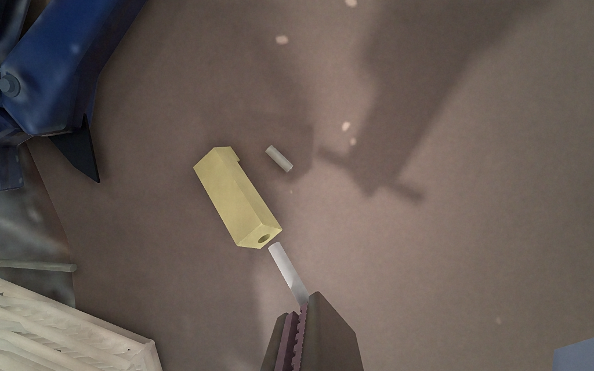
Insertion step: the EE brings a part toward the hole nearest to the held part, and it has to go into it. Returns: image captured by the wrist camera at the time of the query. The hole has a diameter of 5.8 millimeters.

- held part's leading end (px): (273, 245)
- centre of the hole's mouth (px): (264, 238)
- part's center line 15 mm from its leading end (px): (294, 281)
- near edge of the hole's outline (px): (262, 236)
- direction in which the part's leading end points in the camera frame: [-0.51, -0.78, 0.36]
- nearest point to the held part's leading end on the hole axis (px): (272, 251)
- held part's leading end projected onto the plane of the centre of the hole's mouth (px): (265, 232)
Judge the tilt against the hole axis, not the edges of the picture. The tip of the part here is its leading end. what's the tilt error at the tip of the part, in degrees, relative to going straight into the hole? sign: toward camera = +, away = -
+6°
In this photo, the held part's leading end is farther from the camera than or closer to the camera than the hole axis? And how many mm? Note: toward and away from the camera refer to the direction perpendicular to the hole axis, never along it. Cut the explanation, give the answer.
5 mm closer
